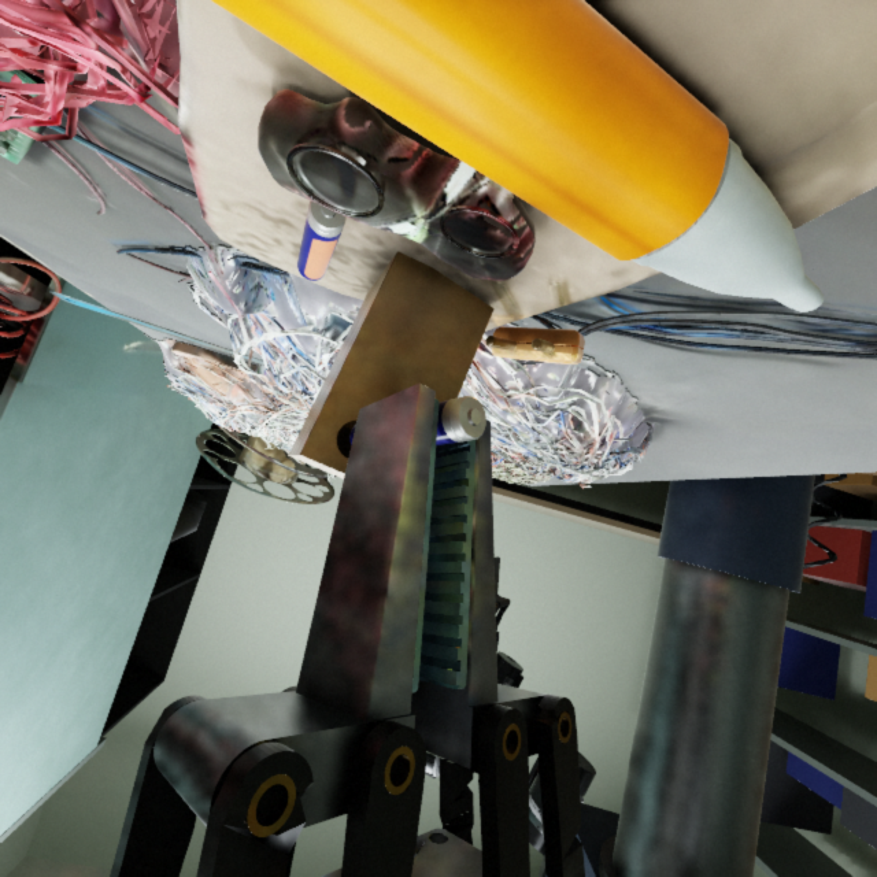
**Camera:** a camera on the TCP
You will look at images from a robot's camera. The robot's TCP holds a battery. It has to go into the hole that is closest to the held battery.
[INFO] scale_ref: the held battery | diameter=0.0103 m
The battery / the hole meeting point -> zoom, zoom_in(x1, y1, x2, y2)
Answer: zoom_in(300, 380, 440, 520)
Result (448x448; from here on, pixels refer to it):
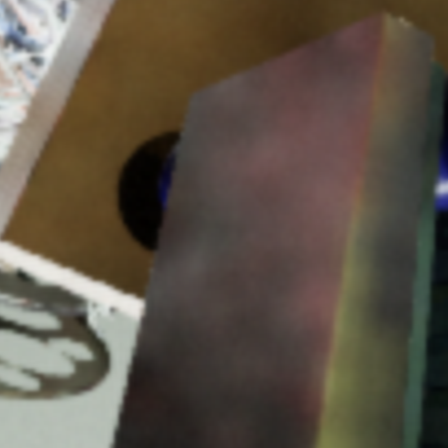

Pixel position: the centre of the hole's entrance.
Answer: [182, 195]

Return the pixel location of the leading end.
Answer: [203, 190]

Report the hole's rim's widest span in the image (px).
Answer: 129 px

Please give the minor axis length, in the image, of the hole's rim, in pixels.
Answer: 127 px

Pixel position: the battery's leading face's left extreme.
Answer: [156, 187]

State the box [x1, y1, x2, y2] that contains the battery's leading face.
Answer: [156, 136, 247, 245]

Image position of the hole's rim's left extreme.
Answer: [117, 194]

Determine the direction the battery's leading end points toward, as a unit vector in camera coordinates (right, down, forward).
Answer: [-0.70, 0.12, 0.71]

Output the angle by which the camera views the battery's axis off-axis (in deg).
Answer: 35°

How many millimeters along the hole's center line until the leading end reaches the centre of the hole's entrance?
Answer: Can't tell exactly when looking along the axis: probably 1 to 16 mm. A side view would help.

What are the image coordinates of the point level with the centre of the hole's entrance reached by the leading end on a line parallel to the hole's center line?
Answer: [188, 193]

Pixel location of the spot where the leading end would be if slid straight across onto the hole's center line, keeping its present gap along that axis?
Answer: [197, 192]
